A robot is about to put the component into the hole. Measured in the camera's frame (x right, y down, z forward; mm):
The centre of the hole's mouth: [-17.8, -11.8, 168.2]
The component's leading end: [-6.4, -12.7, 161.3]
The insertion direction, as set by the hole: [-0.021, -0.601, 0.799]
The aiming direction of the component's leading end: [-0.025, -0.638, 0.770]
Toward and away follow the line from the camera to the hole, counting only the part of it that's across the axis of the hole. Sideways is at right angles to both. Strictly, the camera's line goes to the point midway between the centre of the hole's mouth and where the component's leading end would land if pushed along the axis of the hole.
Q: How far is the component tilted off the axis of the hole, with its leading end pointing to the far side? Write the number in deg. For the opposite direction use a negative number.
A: -2.6
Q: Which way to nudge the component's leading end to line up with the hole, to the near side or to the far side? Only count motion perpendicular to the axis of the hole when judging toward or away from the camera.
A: Far side
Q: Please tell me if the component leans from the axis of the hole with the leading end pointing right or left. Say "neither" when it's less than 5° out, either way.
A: neither
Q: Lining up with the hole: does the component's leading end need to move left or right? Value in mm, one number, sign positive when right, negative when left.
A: -11
